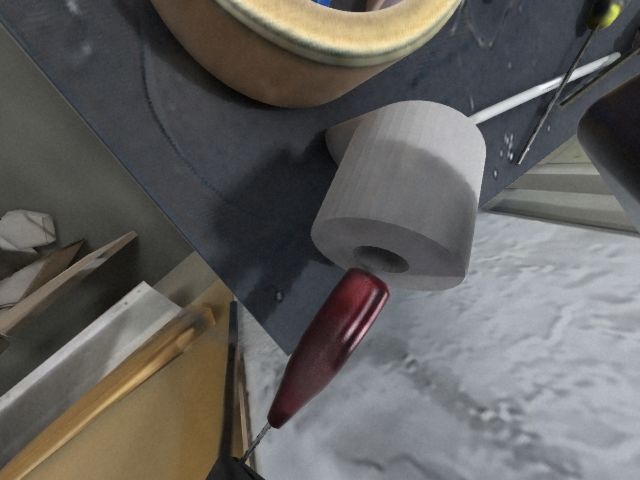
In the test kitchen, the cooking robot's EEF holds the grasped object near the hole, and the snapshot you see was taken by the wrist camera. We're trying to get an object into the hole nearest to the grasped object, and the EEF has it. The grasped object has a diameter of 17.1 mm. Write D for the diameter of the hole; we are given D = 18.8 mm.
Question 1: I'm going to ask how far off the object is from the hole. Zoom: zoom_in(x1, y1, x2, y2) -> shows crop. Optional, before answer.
zoom_in(190, 100, 570, 480)
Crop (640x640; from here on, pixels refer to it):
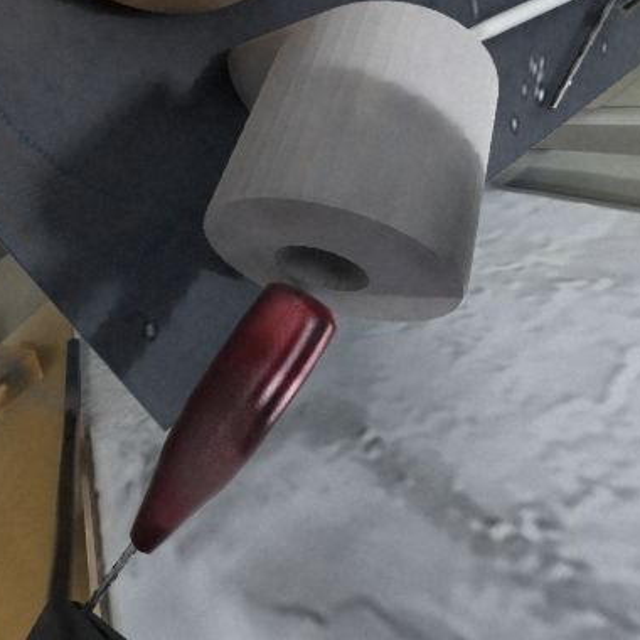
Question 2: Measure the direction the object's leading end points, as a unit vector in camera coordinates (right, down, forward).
[0.58, -0.82, 0.03]
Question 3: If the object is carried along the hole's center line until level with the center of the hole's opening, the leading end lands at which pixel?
(316, 274)
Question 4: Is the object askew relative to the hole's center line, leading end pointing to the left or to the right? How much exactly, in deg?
right, 17°
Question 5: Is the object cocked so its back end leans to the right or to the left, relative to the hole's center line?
left
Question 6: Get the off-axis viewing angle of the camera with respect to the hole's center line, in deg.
68°
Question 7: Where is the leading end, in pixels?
(309, 295)
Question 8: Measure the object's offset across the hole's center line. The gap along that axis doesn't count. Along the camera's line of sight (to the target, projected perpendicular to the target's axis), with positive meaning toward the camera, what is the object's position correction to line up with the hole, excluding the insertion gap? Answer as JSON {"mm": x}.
{"mm": 2.9}
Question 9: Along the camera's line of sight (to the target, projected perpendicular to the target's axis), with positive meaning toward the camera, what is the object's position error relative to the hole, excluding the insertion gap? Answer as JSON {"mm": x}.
{"mm": -2.9}
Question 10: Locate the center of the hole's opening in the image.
(319, 269)
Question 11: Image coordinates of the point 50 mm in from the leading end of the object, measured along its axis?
(164, 505)
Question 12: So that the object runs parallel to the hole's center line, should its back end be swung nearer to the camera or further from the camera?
nearer
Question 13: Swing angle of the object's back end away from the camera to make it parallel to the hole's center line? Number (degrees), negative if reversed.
-16
